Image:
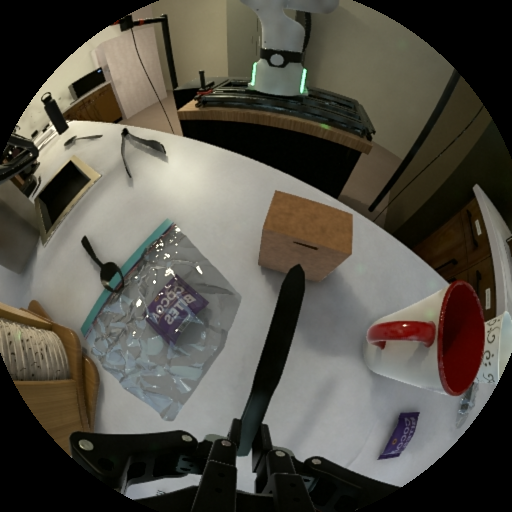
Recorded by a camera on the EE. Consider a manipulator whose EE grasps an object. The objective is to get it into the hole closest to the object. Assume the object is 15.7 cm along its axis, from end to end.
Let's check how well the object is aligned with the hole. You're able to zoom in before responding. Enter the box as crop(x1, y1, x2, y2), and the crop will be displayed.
crop(200, 200, 380, 380)
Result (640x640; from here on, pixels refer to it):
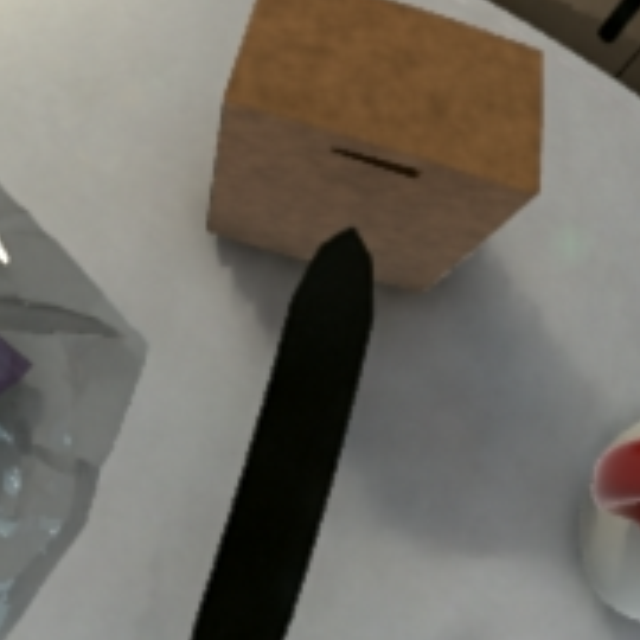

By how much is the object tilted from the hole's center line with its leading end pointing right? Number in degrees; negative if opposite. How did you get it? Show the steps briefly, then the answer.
Leading end at (352, 226)
50 mm back along its center line: (281, 491)
If it were straight, that would be at (285, 495)
The difference has a component of 5.3 px left
At about 5.82 px/mm, that's 5.3 / 5.82 = 0.9 mm
Its tail end leans asin(0.9 / 50) = 1° that way, so its leading end points right
So: 1

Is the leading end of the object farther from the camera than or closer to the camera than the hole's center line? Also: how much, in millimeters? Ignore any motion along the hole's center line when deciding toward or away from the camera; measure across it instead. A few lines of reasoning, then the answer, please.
Leading end at (352, 226), hole at (375, 163)
Gap along the axis ≈ 18.3 mm
Pushed straight in, it lands at (369, 144)
Its miss has a component of 17.7 px closer to the camera
Scale that way ≈ 2.54 px/mm
Offset = 17.7 / 2.54 = 7.0 mm
So: Closer, 7.0 mm

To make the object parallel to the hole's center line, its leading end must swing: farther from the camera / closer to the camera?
Farther
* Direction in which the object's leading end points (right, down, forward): [0.28, -0.93, 0.24]
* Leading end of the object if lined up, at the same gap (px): (359, 243)
